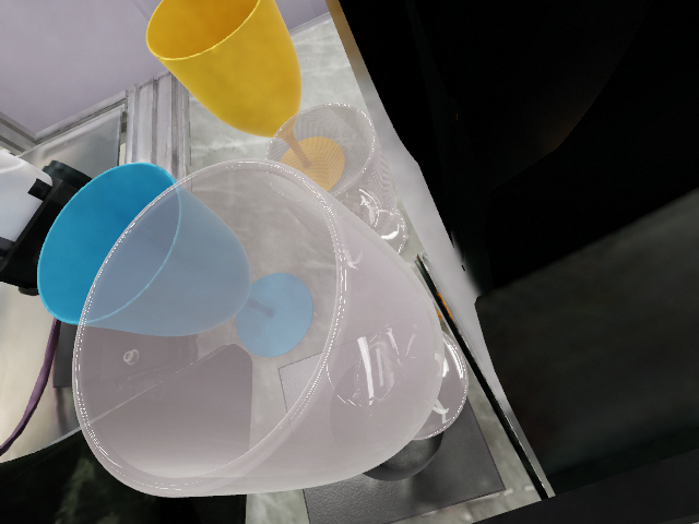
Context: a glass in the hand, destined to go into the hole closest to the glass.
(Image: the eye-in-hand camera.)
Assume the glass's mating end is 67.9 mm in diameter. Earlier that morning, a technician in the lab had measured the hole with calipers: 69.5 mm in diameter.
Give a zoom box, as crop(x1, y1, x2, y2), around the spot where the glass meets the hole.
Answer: crop(110, 94, 540, 524)
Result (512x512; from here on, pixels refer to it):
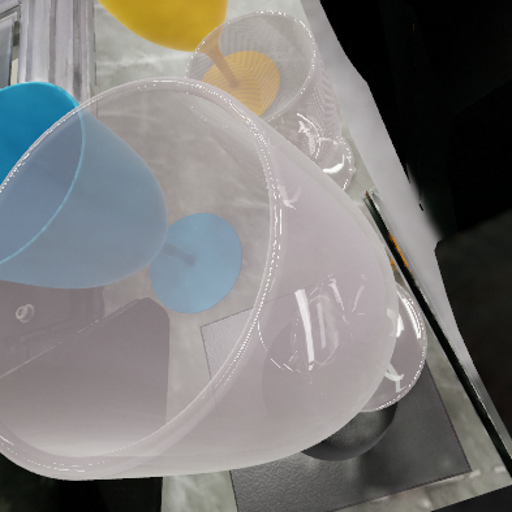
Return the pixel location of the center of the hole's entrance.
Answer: (327, 381)
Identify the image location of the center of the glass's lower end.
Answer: (355, 336)
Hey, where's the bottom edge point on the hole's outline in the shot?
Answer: (329, 460)
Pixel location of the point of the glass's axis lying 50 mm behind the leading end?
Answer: (327, 326)
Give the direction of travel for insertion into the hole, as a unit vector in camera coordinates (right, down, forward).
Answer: [0.29, 0.35, 0.89]
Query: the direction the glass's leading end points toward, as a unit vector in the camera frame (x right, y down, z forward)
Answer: [0.37, 0.36, 0.86]
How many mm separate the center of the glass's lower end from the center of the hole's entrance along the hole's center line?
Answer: Hard to tell when looking along the axis: probably 0 to 25 mm. A look from the side would help.
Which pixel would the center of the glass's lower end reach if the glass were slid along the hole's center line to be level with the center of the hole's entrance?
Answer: (356, 337)
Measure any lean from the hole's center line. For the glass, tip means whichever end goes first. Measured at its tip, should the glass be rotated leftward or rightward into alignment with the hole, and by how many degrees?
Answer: Leftward, 4.9°
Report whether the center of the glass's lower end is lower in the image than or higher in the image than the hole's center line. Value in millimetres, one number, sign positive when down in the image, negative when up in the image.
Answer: -21.0
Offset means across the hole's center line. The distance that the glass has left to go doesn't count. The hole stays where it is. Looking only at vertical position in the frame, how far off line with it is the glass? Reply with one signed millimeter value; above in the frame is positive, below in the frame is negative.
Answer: +21.0 mm
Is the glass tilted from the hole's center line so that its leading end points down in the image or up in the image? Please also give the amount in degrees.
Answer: Down, 1.2°
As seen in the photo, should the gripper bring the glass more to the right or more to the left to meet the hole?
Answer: It should bring it more to the left.
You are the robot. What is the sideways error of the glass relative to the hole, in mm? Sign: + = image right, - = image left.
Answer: +16.2 mm
